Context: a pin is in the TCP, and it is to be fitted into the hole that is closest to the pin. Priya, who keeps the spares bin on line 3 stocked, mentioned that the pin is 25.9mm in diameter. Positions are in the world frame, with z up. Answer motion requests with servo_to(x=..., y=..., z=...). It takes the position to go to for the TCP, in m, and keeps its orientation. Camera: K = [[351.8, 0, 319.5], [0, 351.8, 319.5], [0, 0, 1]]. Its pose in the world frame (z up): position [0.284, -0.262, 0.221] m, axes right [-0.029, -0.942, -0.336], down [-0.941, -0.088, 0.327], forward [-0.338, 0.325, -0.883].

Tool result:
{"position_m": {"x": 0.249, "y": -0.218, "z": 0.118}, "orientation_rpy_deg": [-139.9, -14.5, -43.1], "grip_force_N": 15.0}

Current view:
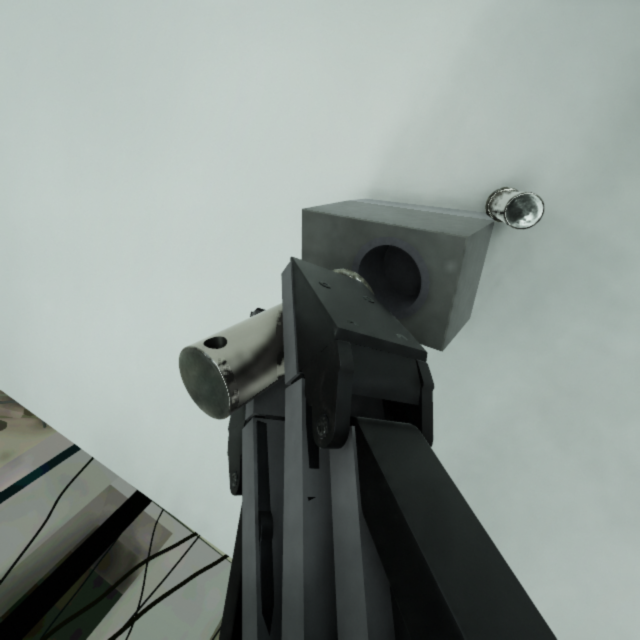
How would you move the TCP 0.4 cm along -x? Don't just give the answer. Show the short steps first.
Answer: Now at {"x": 0.249, "y": -0.218, "z": 0.118}
Move by {"x": -0.004, "y": 0.000, "z": 0.000}
x: 0.249 - 0.004 = 0.245
y: -0.218 + 0.000 = -0.218
z: 0.118 + 0.000 = 0.118
=> servo_to(x=0.245, y=-0.218, z=0.118)
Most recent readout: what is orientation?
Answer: [-139.9, -14.5, -43.1]
